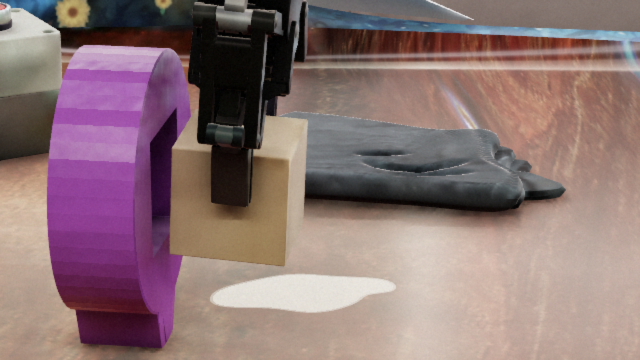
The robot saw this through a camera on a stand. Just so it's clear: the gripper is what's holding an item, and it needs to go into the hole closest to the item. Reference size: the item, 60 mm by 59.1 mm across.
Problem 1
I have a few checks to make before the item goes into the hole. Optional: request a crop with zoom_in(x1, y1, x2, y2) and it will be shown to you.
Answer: zoom_in(90, 30, 400, 340)
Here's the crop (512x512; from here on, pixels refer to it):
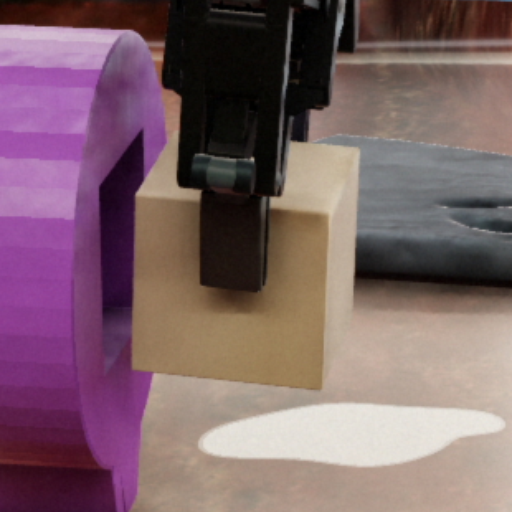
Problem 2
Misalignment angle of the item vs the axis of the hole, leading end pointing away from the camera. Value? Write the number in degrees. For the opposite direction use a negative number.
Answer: -1
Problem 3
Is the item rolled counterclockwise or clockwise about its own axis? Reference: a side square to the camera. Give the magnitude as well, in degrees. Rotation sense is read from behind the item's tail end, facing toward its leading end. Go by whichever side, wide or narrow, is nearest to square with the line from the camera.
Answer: counterclockwise, 22°
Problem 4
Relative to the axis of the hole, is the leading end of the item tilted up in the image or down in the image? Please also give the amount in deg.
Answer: up, 3°
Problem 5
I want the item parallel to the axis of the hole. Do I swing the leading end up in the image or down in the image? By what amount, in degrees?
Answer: down, 3°
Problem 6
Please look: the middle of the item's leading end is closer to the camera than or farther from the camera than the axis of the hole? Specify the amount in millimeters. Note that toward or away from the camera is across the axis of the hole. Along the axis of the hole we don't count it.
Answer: Hard to tell from this view: probably between 7.0 mm closer and 4.0 mm farther. A closer look or another angle would help.
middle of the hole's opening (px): (123, 250)
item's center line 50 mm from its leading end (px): (308, 264)
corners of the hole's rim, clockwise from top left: (143, 126), (147, 310), (103, 377), (98, 186)
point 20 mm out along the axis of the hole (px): (185, 253)
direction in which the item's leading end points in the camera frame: [-0.99, -0.10, 0.13]
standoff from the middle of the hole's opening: 9.0 mm
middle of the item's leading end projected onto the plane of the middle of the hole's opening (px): (124, 247)
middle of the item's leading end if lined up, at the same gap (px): (151, 251)
